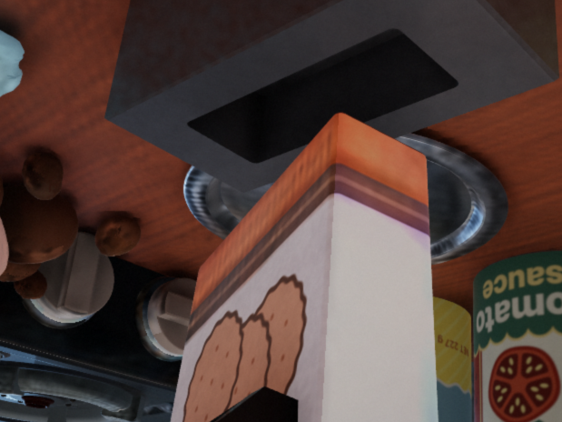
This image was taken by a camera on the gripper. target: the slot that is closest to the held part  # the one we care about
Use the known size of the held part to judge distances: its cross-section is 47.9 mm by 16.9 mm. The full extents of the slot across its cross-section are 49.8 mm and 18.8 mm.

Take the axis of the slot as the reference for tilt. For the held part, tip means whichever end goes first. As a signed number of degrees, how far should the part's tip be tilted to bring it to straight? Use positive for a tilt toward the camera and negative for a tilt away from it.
+15.5°
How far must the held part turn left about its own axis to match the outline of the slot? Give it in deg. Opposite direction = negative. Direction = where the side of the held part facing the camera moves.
-17.7
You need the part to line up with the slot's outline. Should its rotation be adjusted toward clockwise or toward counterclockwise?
It should be adjusted toward clockwise.
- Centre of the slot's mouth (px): (314, 105)
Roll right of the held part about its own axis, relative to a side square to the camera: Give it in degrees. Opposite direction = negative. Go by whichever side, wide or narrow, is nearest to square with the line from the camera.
27.8
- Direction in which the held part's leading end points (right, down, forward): [0.03, -0.76, 0.65]
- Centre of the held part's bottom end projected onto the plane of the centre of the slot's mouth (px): (313, 111)
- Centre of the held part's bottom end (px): (303, 213)
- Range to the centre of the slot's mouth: 14.7 cm
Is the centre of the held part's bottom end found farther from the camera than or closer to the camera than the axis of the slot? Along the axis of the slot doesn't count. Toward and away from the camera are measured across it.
Farther
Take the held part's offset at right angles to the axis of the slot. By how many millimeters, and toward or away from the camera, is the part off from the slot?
2.0 mm away from the camera.
